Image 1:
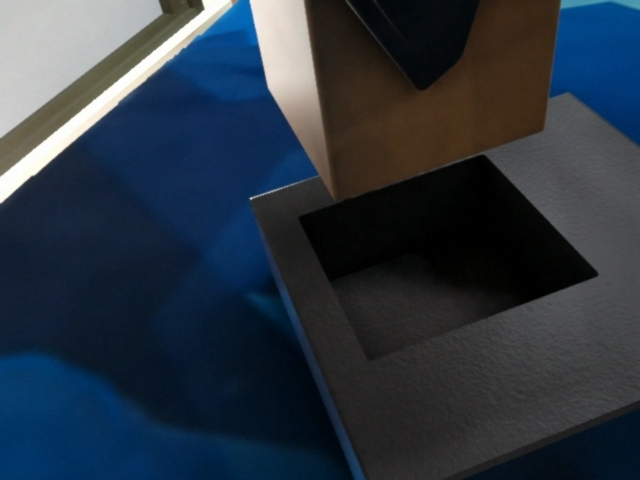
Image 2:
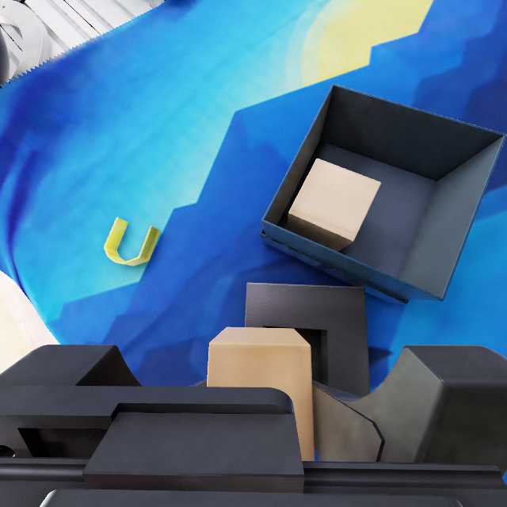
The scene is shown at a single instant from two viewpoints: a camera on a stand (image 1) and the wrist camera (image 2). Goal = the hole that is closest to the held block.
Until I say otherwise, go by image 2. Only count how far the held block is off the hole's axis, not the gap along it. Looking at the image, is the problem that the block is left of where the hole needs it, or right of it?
It's left of it.
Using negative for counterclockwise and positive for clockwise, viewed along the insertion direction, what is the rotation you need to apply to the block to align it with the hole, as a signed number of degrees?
+2°
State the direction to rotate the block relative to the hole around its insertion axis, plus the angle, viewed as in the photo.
clockwise, 2°
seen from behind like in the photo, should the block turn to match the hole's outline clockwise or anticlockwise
clockwise
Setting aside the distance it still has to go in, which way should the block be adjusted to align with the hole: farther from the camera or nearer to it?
Farther
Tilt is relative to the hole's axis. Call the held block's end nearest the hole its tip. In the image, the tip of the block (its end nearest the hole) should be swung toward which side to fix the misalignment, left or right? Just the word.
right
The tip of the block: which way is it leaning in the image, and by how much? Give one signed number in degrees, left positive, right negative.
5°
